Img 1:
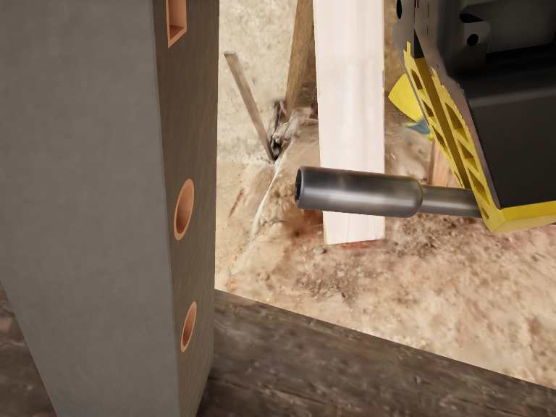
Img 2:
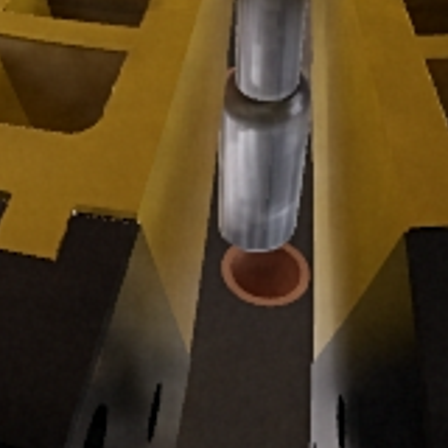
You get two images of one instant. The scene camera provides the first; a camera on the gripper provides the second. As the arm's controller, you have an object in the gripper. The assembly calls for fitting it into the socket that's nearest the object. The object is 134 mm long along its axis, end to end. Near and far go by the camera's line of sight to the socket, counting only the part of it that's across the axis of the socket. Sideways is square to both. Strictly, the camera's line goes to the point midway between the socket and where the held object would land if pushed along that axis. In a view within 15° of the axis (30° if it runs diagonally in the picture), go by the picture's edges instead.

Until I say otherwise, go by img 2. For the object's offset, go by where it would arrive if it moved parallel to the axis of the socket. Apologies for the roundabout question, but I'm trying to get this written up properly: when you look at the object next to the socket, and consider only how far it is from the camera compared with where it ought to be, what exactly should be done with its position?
Move it farther from the camera

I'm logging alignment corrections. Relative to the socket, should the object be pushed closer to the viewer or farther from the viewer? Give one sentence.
It should be pushed farther from the viewer.

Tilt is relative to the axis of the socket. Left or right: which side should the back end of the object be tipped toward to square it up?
Right

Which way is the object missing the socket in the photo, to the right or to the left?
It's missing it to the left.

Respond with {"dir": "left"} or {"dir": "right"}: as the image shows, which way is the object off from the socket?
{"dir": "left"}

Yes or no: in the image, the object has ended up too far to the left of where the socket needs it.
Yes
